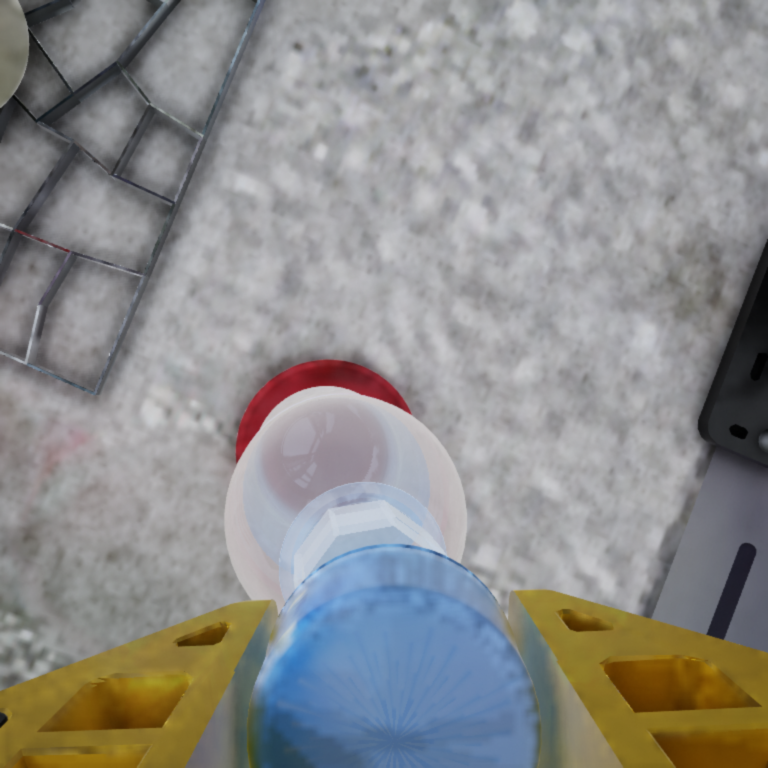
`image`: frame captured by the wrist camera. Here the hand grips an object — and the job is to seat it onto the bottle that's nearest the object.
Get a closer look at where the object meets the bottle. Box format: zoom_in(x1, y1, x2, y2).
zoom_in(60, 298, 530, 768)
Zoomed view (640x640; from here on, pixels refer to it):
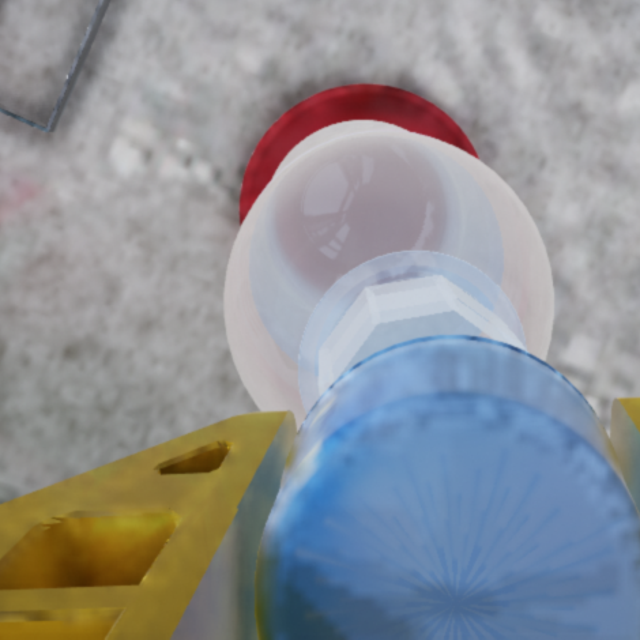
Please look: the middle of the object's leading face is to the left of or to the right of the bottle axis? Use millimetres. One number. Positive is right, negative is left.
-1
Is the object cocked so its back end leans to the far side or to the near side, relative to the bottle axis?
near side
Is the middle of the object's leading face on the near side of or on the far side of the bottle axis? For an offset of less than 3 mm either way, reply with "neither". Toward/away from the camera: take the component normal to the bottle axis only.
neither
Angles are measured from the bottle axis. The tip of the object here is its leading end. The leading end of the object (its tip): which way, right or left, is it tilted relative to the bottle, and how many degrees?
Right, 6°
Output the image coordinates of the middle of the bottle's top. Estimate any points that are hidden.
(429, 410)
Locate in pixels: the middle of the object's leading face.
(452, 500)
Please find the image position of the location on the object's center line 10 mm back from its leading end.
(453, 548)
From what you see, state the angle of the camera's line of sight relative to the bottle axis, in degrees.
19
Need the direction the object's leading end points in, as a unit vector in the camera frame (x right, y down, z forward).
[0.00, 0.01, 1.00]
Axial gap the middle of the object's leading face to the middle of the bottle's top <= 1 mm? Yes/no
no
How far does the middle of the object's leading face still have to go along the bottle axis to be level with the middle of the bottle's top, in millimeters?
21 mm
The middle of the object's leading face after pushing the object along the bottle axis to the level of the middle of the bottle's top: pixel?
(428, 425)
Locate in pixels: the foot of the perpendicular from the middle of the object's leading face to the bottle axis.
(453, 480)
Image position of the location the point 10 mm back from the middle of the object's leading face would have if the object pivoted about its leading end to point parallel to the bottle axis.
(467, 549)
